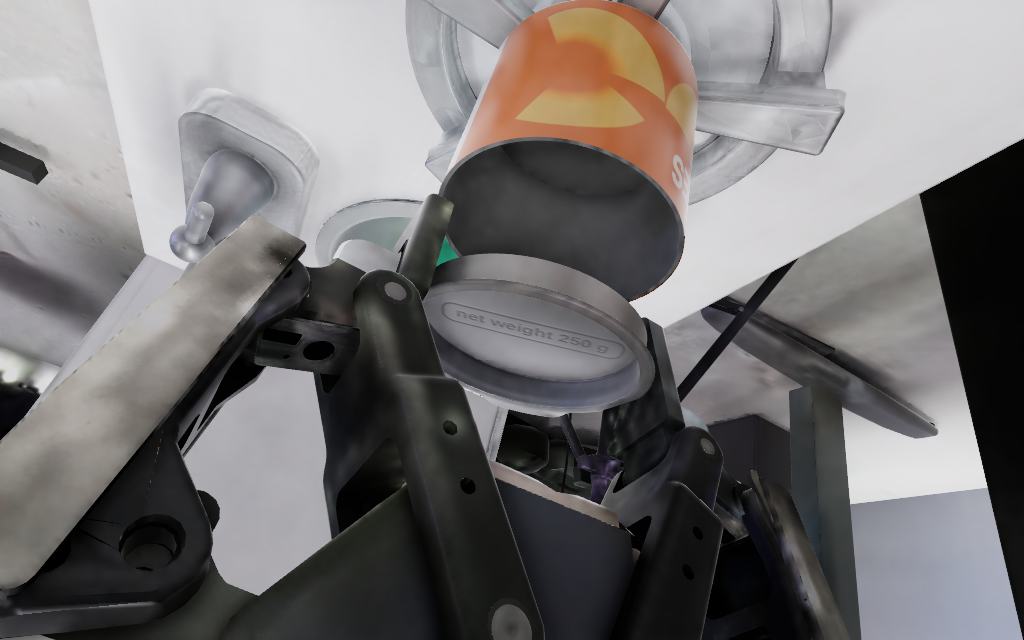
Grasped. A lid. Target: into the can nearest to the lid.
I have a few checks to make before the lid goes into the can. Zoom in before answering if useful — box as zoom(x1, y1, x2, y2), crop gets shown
zoom(270, 60, 710, 500)
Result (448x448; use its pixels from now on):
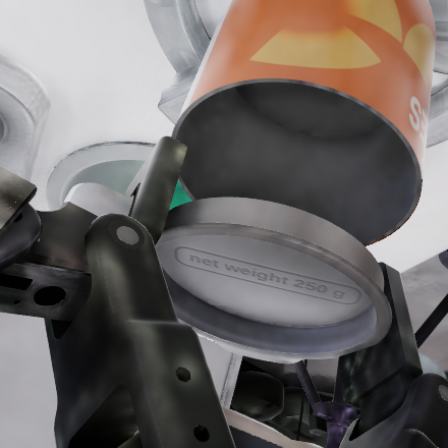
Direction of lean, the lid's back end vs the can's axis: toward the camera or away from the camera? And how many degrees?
Away, 1 degree
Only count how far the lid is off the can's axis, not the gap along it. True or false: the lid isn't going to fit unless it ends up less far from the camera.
True
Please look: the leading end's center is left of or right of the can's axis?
Left
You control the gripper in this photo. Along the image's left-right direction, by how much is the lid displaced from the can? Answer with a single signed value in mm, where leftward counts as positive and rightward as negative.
+0.8 mm
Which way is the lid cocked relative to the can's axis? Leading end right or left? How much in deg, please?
0 degrees
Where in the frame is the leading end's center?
(264, 271)
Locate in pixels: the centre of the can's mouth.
(290, 180)
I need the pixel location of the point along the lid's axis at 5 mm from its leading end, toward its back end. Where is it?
(259, 288)
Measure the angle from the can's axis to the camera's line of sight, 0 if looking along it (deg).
50 degrees
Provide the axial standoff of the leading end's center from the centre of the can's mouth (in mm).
20.8 mm
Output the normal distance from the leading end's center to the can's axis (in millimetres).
12.8 mm
